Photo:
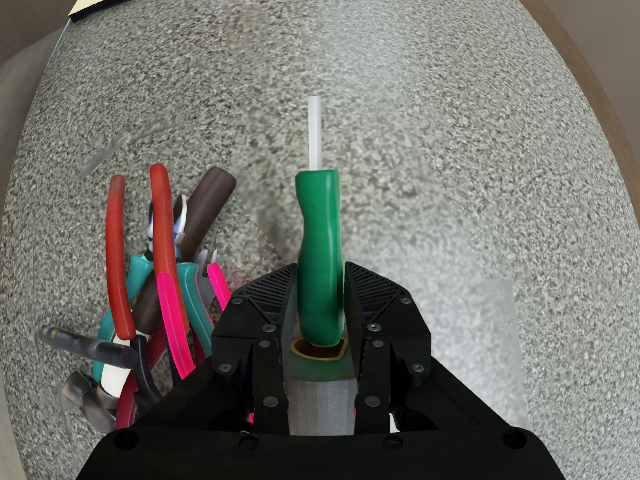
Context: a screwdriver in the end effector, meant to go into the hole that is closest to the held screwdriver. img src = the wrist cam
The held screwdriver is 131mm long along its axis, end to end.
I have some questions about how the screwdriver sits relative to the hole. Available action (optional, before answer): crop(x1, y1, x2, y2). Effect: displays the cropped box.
crop(210, 150, 470, 410)
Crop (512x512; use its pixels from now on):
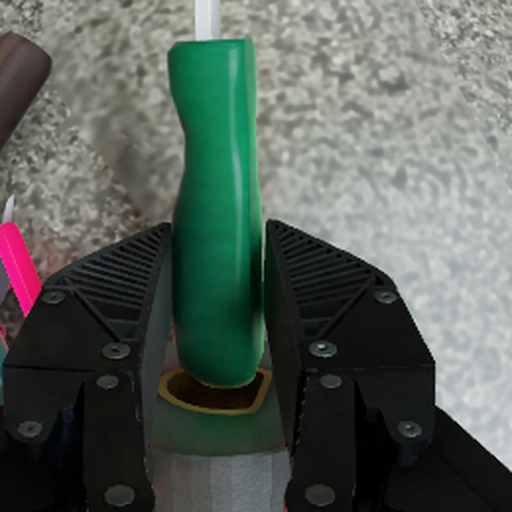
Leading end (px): (224, 378)
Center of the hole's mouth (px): (218, 386)
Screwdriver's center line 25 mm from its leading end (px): (221, 301)
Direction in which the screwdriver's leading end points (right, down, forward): [0.03, 0.97, 0.24]
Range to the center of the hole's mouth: 18.0 cm
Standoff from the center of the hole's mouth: 0.4 mm
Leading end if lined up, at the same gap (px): (218, 385)
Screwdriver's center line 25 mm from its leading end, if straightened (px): (223, 297)
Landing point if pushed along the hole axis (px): (224, 379)

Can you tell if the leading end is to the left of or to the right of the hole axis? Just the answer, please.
Right

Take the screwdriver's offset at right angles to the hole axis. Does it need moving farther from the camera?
No.

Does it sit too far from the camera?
Yes.

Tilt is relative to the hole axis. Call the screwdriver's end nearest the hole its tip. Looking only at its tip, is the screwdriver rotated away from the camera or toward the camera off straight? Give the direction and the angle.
Away from the camera, 5°

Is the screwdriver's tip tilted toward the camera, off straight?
No.

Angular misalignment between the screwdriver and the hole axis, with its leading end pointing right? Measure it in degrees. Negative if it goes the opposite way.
1
